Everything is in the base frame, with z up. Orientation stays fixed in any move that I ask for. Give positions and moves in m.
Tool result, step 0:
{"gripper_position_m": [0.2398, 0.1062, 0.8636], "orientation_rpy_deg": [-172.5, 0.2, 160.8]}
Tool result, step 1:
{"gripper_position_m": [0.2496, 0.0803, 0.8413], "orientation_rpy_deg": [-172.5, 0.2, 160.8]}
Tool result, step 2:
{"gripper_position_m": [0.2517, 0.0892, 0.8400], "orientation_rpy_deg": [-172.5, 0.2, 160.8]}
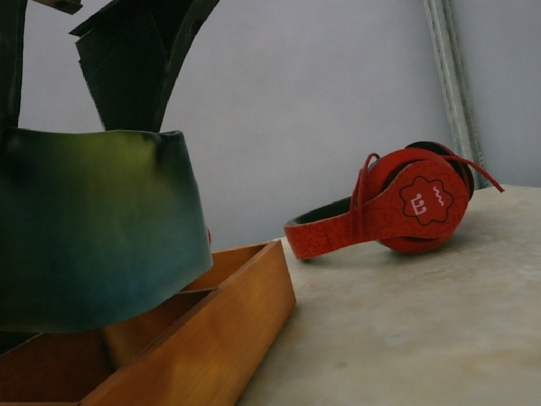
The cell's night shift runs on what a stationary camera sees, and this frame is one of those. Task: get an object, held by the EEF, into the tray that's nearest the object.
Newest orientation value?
[-172.5, 0.2, 160.8]

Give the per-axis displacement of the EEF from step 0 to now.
[0.0119, -0.0170, -0.0236]
